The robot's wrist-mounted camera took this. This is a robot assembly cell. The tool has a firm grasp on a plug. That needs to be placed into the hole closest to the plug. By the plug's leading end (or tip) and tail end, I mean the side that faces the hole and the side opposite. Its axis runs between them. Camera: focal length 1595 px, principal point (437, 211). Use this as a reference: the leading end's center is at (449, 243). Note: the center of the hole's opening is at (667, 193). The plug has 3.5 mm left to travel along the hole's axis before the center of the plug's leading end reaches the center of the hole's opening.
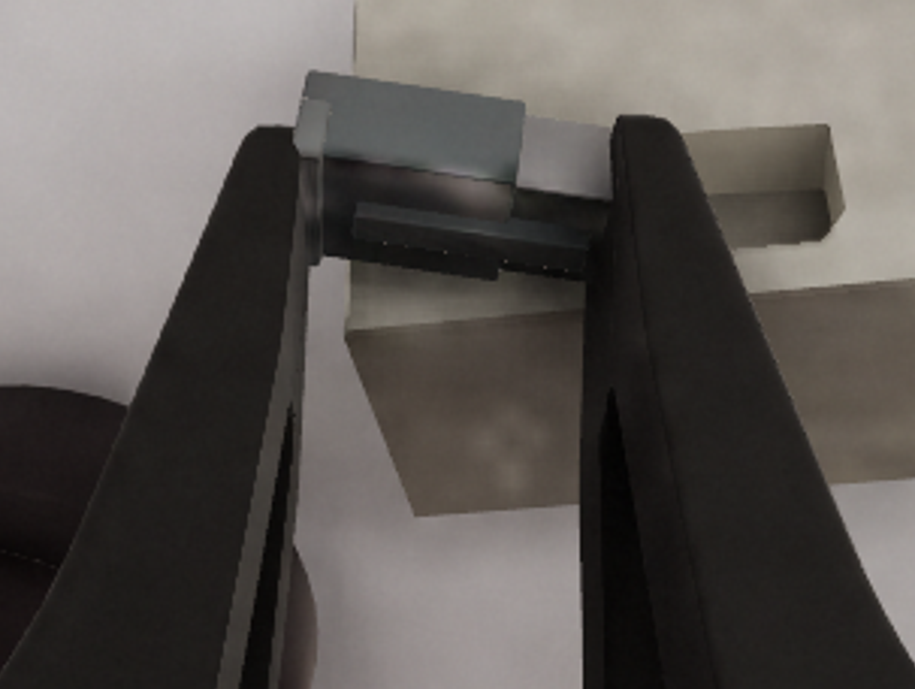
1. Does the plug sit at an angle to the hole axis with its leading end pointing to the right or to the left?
Left
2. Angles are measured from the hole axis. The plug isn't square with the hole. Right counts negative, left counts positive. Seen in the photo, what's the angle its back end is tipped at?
-12°
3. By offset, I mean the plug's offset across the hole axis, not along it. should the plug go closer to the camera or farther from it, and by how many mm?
farther from the camera, 3.6 mm
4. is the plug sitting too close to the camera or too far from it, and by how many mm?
too close to the camera, 3.6 mm
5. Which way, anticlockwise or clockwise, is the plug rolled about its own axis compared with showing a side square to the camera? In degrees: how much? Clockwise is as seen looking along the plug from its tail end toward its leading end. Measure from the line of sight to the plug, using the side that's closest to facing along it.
Clockwise, 1 degree
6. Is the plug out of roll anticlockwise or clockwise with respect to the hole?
Clockwise
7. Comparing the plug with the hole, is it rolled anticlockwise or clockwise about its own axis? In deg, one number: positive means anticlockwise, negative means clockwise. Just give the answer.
-9
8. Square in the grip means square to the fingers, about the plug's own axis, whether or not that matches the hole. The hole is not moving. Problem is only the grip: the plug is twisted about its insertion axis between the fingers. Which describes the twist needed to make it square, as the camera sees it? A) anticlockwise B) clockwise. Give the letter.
A
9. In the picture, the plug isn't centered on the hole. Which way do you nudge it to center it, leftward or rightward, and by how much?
Rightward, 14.5 mm
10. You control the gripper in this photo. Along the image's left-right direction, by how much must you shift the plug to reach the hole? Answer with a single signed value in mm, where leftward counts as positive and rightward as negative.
-14.5 mm
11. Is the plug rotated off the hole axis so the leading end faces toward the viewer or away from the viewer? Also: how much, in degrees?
Away, 5 degrees
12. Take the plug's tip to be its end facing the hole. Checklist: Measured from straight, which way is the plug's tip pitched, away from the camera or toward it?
The tip is pitched 5° away from the camera.
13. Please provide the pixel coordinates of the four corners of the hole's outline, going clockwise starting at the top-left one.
(497, 152), (827, 117), (851, 238), (502, 271)
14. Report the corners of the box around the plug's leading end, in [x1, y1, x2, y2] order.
[291, 179, 601, 294]
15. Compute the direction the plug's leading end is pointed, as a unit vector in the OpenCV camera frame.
[-0.06, 0.53, 0.85]
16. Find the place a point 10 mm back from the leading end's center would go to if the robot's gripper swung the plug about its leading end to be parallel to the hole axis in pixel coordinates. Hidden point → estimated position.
(423, 147)
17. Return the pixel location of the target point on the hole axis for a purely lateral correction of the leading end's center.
(665, 161)
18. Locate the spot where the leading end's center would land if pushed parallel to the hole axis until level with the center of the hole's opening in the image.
(457, 273)
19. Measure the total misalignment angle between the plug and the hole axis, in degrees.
13 degrees
